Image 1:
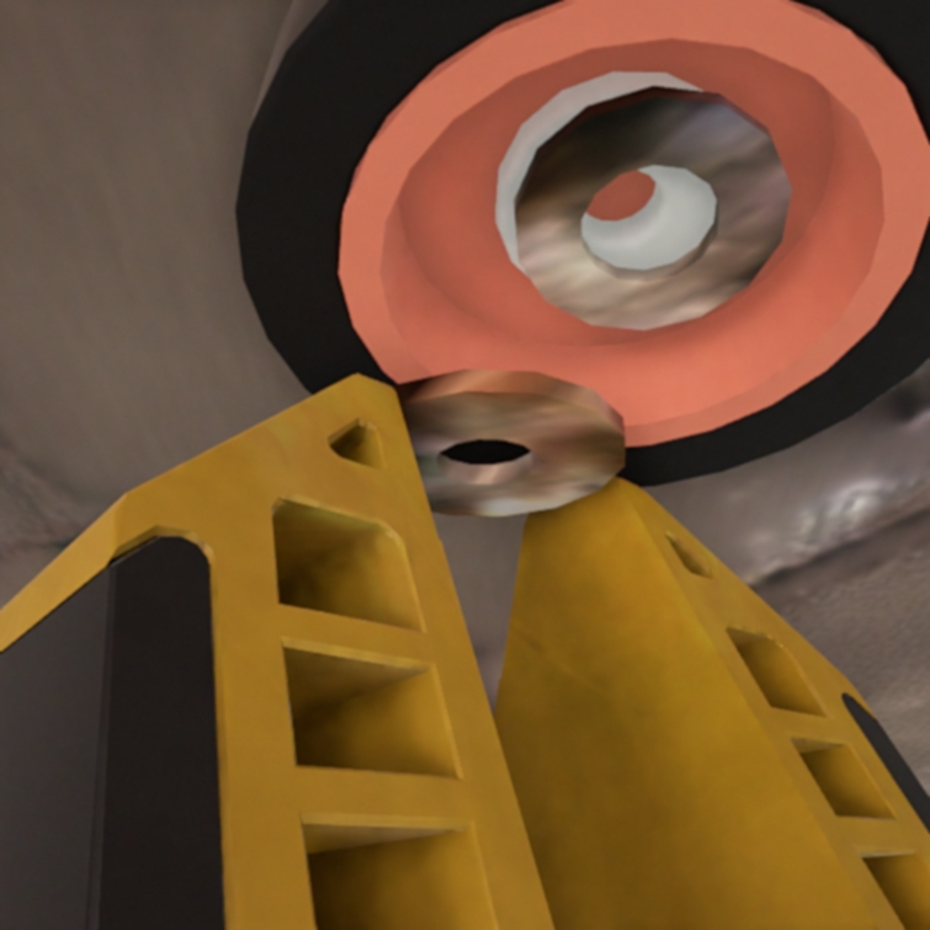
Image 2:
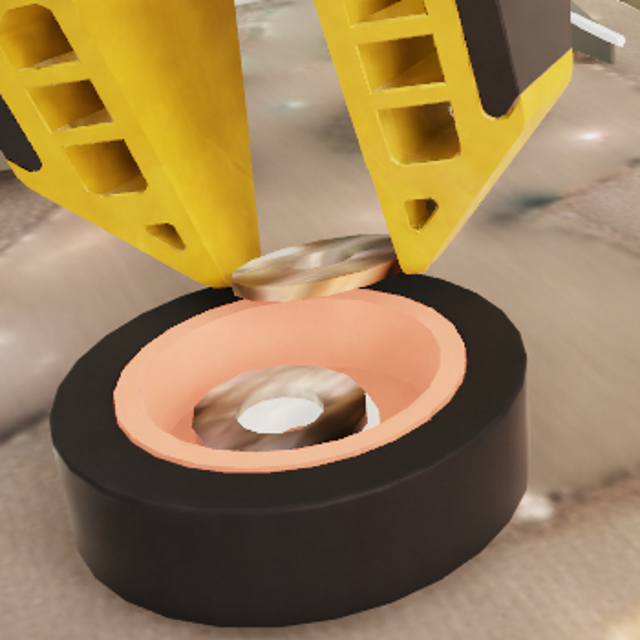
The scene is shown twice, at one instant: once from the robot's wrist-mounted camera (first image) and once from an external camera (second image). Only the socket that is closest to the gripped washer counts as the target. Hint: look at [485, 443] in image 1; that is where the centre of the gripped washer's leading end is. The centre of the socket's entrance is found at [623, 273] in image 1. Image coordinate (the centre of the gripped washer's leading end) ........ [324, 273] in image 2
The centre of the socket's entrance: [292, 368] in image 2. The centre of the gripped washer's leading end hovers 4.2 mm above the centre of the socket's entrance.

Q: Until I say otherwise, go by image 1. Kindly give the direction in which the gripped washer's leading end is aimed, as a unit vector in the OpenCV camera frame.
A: [-0.02, -0.90, 0.43]
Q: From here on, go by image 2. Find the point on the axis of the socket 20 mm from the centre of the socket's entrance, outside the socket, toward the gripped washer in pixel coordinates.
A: [277, 248]
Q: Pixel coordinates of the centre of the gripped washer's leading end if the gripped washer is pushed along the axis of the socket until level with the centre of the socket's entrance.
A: [327, 295]
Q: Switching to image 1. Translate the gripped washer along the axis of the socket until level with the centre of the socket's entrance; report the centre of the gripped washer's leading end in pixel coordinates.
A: [485, 414]
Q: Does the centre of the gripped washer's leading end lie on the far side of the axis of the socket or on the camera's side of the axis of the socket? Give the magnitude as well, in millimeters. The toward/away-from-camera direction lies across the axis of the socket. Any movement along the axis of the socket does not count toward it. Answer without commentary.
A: Far side, 17.3 mm
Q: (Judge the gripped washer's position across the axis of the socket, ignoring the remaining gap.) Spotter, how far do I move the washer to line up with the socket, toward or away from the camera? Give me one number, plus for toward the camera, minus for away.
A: +17.3 mm
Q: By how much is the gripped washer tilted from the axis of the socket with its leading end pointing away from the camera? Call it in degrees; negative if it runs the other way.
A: -14.5
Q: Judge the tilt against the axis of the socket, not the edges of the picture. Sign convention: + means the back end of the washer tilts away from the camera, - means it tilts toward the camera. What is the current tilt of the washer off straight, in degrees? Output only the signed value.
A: +14.5
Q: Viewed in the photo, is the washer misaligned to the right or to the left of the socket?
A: Left
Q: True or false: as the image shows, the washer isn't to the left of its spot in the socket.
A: False
